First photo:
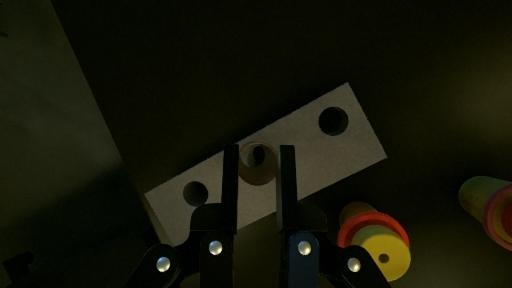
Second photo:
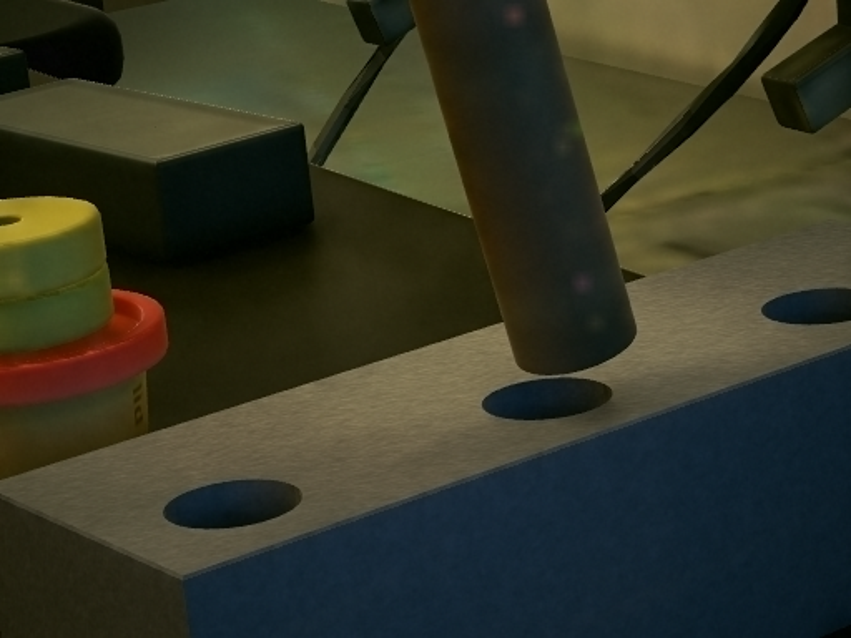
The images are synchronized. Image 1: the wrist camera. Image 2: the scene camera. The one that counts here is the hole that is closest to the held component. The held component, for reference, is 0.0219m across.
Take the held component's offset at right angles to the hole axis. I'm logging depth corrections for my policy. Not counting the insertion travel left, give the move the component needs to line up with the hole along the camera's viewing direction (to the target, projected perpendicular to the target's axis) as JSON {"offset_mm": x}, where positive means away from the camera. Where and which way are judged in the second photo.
{"offset_mm": 4.8}

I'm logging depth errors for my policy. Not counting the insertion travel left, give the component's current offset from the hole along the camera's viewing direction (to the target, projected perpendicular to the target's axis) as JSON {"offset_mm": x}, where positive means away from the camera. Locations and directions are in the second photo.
{"offset_mm": -4.8}

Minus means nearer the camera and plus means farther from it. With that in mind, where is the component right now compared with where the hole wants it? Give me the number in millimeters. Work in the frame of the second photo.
-4.8 mm

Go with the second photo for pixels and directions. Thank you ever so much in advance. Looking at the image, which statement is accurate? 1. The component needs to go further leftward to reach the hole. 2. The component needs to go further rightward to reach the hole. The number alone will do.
1

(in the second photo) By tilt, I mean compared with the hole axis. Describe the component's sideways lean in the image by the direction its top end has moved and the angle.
Left, 10°

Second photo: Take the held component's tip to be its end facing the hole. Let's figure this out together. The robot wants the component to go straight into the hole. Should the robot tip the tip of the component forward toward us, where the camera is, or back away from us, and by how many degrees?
Forward toward us, 8 degrees.
